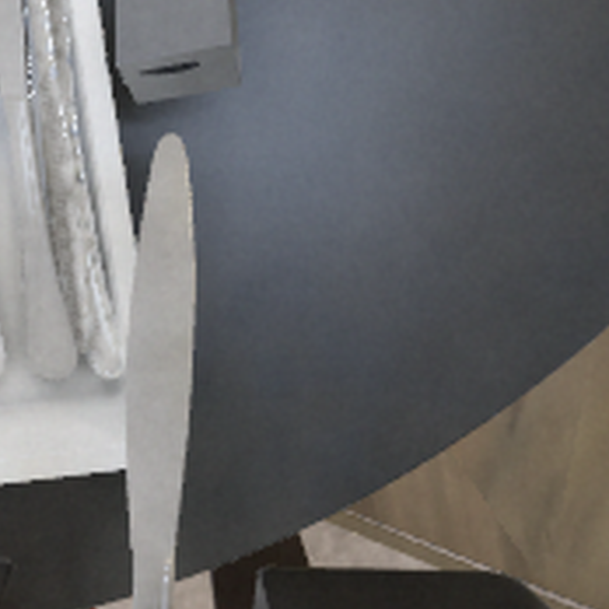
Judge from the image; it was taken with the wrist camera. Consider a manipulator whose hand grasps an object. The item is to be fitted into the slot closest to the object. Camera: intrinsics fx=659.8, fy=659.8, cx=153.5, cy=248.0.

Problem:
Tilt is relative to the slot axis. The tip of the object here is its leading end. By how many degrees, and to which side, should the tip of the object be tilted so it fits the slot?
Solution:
3° to the left
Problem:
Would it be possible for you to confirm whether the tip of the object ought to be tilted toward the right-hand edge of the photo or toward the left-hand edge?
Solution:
It ought to be tilted toward the left-hand edge.
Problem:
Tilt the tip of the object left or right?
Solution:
Left
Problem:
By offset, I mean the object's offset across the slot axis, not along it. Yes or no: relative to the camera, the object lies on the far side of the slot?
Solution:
Yes
